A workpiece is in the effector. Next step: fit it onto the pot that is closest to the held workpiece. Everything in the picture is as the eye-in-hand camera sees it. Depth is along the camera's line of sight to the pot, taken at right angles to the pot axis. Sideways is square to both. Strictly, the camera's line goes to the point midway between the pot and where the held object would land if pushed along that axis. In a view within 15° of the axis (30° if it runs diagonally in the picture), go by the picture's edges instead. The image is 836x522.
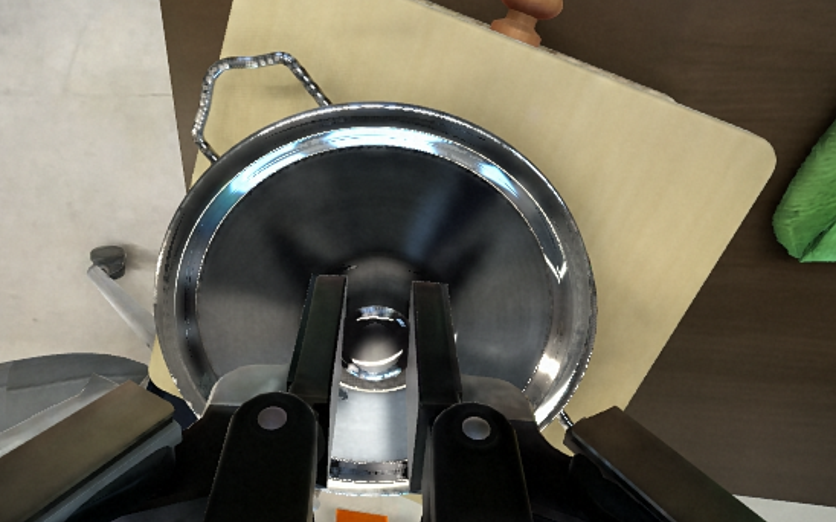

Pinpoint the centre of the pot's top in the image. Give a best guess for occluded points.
(390, 312)

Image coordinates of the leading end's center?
(376, 318)

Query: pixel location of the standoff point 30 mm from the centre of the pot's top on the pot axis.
(358, 380)

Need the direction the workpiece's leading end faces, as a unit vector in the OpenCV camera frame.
[-0.03, -0.34, 0.94]

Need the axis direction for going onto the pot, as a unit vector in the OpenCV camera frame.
[0.19, -0.33, 0.92]

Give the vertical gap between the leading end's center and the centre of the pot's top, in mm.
12.2

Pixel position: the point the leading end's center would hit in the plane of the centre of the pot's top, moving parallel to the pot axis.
(388, 295)

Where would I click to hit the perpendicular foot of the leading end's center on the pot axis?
(379, 336)

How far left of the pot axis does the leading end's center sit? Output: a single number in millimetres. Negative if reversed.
2.5

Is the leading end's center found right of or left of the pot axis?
Left

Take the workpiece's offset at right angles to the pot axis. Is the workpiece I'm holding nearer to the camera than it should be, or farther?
It's nearer than it should be.

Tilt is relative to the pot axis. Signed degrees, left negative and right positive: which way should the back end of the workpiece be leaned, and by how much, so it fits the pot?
-12°

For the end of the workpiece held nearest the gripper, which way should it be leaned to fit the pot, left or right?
left

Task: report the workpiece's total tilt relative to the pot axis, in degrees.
13
